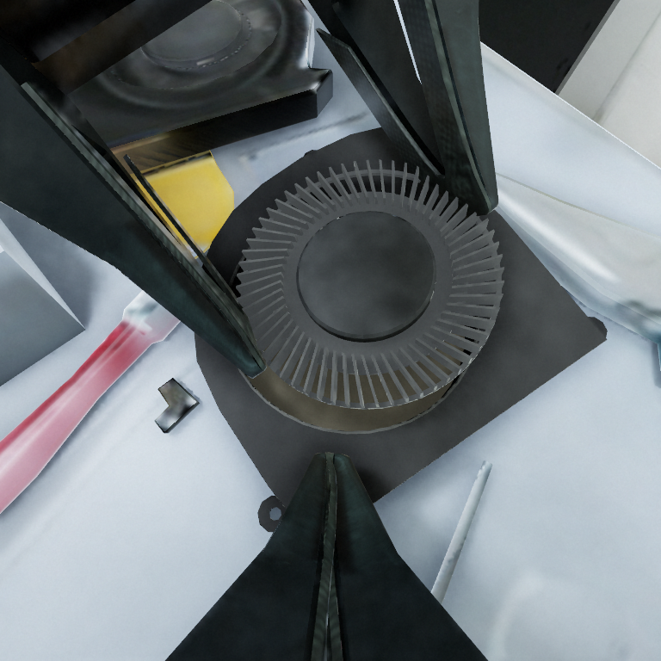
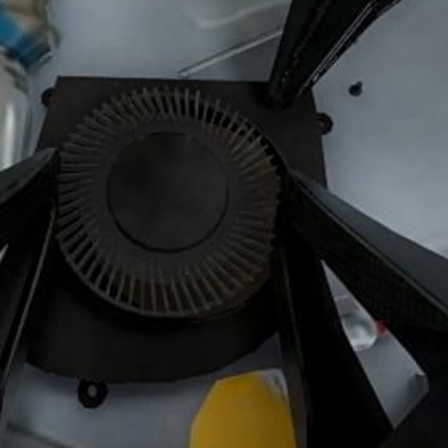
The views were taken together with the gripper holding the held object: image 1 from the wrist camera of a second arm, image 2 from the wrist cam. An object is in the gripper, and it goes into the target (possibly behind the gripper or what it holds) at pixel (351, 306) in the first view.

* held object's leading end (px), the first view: (366, 280)
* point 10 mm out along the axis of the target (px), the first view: (353, 287)
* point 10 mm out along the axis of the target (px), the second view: (181, 190)
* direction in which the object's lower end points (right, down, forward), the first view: [0.15, 0.32, 0.94]
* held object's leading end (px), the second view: (166, 193)
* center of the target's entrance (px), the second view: (184, 200)
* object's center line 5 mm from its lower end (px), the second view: (167, 188)

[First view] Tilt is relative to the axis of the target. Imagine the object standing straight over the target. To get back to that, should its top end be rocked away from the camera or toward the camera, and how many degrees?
Away from the camera, 5 degrees.
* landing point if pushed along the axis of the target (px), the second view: (169, 201)
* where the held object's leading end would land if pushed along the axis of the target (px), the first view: (364, 296)

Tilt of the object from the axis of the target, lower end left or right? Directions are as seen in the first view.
right

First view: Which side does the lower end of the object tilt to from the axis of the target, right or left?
right
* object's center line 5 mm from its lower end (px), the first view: (364, 271)
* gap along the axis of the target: 8 mm

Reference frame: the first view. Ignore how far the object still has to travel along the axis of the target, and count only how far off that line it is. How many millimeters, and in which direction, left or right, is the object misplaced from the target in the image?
3 mm, right

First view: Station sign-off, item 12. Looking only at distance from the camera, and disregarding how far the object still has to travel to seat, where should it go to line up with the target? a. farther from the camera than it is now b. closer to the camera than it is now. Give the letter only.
b

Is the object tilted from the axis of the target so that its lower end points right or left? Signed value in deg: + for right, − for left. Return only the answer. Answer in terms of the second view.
-8

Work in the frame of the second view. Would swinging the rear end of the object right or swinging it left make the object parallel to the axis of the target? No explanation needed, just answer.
left
